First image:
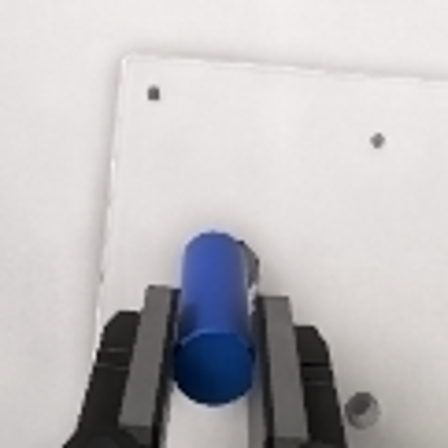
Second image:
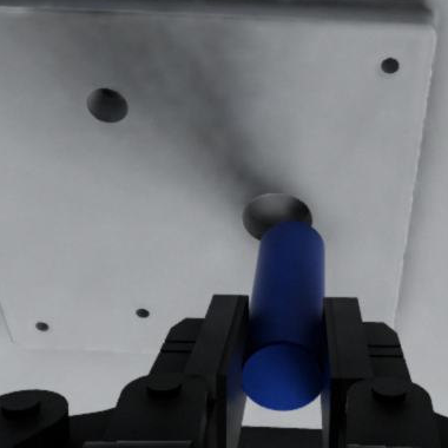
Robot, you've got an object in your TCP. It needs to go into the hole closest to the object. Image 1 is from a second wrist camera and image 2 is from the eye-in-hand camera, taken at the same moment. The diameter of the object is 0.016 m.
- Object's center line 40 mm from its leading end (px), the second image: (284, 348)
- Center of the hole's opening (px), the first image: (227, 272)
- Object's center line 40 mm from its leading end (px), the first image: (213, 343)
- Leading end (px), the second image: (292, 249)
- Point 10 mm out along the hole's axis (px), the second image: (274, 248)
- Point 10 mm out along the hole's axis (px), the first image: (229, 278)
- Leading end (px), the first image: (213, 260)
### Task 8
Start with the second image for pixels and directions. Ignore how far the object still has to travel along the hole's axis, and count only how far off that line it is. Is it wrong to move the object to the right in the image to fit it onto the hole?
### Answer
Yes
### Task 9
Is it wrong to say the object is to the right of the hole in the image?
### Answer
No
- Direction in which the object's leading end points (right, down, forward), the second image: [0.01, -0.39, 0.92]
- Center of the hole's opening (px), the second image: (277, 220)
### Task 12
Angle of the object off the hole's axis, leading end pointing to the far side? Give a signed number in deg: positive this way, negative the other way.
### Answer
16
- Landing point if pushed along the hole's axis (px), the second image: (293, 231)
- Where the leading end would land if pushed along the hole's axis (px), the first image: (213, 257)
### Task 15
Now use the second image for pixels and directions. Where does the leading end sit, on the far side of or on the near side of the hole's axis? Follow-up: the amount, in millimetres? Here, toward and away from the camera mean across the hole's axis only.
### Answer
Far side, 3 mm
